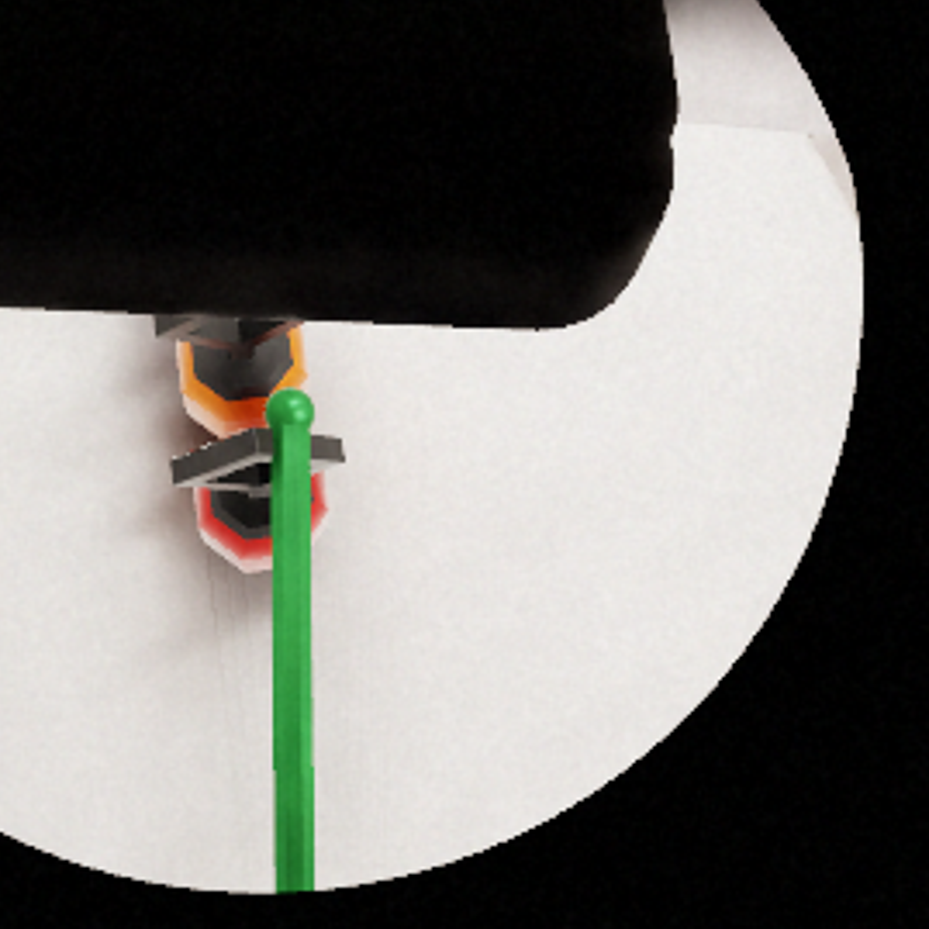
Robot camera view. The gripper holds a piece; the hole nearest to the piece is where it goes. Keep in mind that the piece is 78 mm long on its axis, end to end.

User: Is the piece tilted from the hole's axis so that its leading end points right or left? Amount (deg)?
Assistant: Right, 8°
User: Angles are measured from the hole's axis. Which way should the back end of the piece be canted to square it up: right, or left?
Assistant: It should be canted right.
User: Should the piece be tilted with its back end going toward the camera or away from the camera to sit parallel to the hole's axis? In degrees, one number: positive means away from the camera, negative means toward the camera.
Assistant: 0
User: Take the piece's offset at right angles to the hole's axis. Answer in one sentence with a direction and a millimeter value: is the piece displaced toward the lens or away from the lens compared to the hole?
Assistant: It is displaced 6.7 mm toward the lens.
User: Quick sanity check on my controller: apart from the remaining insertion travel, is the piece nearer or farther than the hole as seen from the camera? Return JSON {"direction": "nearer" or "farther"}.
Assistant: {"direction": "nearer"}
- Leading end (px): (289, 388)
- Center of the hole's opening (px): (238, 326)
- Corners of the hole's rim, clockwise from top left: (186, 333), (236, 308), (291, 319), (240, 343)
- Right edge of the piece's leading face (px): (312, 387)
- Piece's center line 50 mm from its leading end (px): (294, 872)
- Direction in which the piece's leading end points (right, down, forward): [-0.01, -0.95, 0.32]
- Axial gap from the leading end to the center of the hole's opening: 10.0 mm
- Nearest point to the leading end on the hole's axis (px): (250, 411)
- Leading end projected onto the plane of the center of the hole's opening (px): (276, 299)
